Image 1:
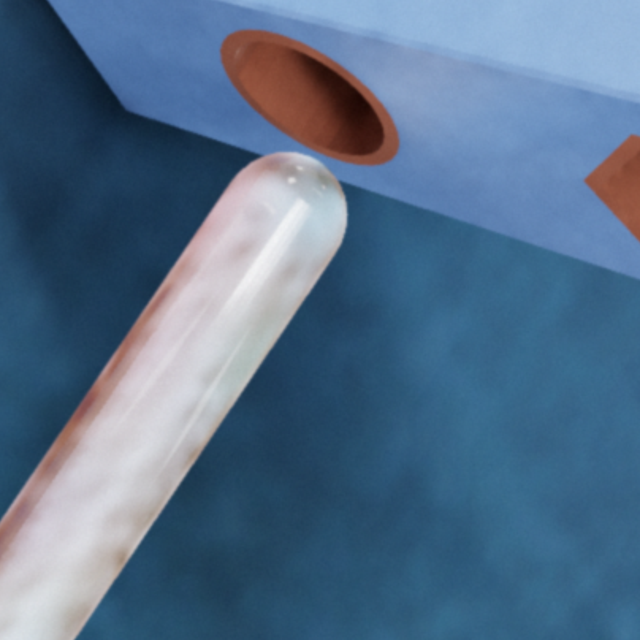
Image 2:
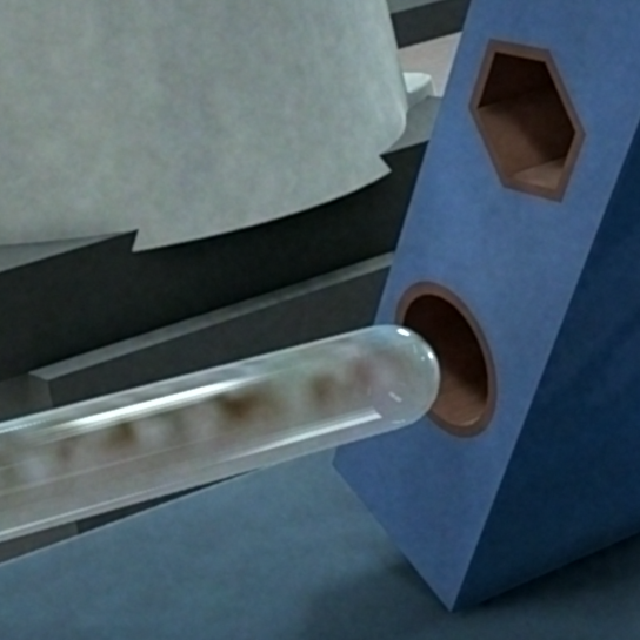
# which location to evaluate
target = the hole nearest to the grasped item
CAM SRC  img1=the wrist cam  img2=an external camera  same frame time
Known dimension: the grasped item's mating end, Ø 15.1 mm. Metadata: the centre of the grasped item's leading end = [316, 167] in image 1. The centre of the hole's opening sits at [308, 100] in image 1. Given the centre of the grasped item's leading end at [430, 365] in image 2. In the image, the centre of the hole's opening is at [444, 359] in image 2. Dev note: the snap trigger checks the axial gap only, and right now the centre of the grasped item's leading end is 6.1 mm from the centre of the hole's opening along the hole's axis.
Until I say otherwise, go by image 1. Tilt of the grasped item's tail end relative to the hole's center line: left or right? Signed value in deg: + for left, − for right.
2
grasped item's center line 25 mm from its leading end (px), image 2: [284, 405]
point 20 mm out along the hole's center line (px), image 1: [217, 243]
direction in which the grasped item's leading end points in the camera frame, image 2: [0.87, -0.22, 0.44]
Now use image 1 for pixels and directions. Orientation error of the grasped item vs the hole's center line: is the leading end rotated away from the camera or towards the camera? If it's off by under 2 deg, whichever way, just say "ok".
away
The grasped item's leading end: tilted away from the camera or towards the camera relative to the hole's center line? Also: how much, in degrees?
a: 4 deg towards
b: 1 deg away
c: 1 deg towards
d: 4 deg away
d
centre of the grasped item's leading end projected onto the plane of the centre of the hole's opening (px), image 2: [462, 353]
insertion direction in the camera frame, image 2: [0.84, -0.29, 0.47]
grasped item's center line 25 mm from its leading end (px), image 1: [201, 338]
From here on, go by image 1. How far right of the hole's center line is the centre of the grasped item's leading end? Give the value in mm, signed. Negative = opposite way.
5.2
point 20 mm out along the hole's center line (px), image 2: [336, 400]
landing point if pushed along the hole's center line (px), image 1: [344, 124]
